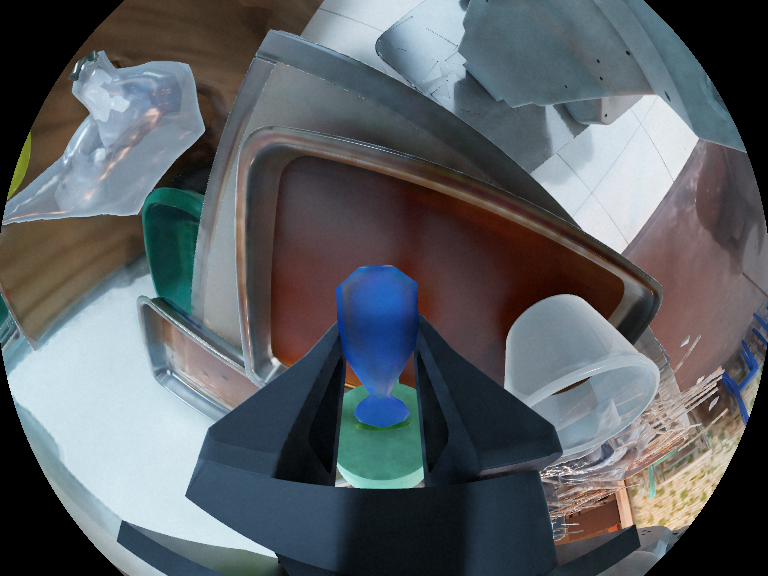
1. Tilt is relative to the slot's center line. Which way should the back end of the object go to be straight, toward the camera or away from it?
Away from the camera, by 6.3°.
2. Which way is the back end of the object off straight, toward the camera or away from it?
Toward the camera, by 6.3°.
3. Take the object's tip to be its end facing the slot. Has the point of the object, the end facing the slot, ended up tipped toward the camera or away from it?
Away from it
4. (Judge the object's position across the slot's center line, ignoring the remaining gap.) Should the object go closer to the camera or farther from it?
Farther
